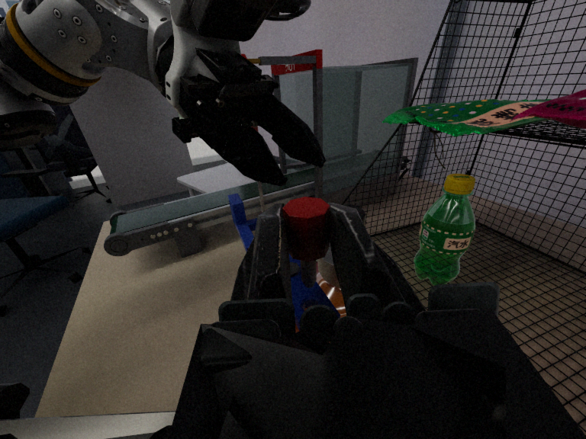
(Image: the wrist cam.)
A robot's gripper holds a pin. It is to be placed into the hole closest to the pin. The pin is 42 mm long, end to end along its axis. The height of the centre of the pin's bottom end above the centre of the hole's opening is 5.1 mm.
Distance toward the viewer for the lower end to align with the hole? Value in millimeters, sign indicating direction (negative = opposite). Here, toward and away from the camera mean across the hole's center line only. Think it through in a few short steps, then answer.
Lower end at (309, 285), hole at (311, 305)
Gap along the axis ≈ 5.1 mm
Pushed straight in, it lands at (309, 292)
Its miss has a component of 12.5 px away from the viewer
Scale that way ≈ 1.67 px/mm
Offset = 12.5 / 1.67 = 7.5 mm
=> 7.5
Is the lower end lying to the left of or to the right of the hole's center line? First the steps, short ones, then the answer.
Lower end at (309, 285), hole at (311, 305)
Gap along the axis ≈ 5.1 mm
Pushed straight in, it lands at (309, 292)
Its miss has a component of 1.8 px to the left
Scale that way ≈ 2.13 px/mm
Offset = 1.8 / 2.13 = 0.8 mm
=> Left
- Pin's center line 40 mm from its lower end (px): (306, 210)
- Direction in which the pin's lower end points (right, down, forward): [0.06, 0.86, 0.50]
